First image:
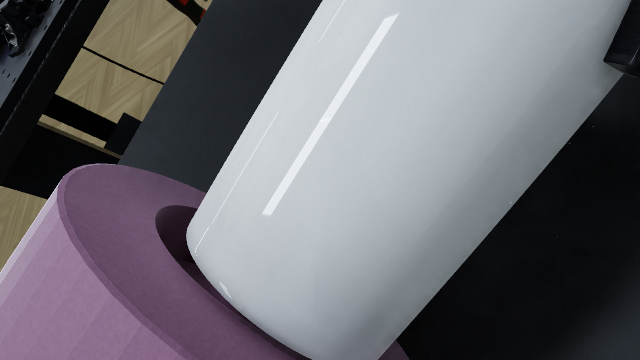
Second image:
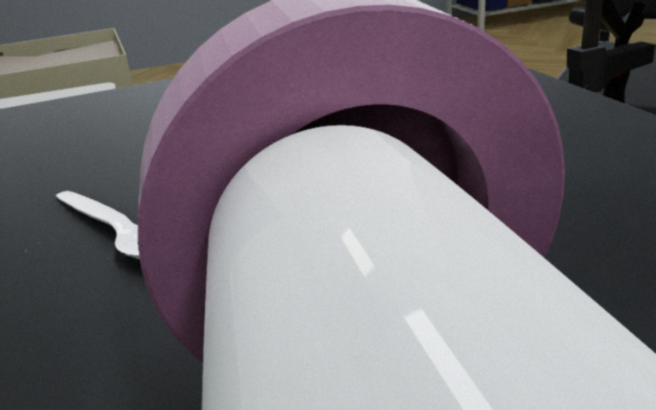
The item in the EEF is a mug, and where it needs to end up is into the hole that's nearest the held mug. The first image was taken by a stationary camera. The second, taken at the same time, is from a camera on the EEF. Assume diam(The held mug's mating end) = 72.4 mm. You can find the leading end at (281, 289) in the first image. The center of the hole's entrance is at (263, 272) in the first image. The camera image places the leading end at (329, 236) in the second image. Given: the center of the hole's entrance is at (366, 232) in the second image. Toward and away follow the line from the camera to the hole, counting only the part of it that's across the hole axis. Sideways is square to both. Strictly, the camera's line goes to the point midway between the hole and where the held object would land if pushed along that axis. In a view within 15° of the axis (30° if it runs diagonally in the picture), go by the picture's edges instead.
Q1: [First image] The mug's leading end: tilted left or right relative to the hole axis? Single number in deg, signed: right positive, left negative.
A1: -1

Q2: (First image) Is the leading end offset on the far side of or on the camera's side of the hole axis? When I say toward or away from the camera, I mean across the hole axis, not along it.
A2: camera's side
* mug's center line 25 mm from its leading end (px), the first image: (328, 223)
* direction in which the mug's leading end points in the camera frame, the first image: [-0.58, 0.81, 0.04]
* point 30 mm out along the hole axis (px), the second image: (401, 289)
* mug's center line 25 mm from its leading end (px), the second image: (351, 286)
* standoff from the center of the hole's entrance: 2 mm
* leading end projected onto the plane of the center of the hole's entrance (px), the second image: (328, 234)
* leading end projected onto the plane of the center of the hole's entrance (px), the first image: (279, 293)
